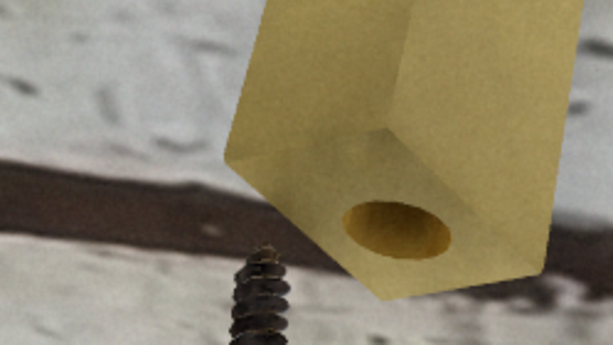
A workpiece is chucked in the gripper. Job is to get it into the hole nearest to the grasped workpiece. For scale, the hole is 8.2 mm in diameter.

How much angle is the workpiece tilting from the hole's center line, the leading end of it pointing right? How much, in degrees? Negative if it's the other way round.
-9

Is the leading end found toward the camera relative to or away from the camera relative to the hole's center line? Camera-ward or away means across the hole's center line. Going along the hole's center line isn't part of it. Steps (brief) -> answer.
Leading end at [263, 245], hole at [397, 230]
Gap along the axis ≈ 0.4 mm
Pushed straight in, it lands at [264, 240]
Its miss has a component of 39.0 px away from the camera
Scale that way ≈ 6.56 px/mm
Offset = 39.0 / 6.56 = 5.9 mm
Answer: Away
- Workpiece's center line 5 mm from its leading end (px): [258, 307]
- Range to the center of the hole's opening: 16.3 cm
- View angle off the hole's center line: 61°
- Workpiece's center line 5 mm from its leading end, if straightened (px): [247, 306]
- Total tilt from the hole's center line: 9°
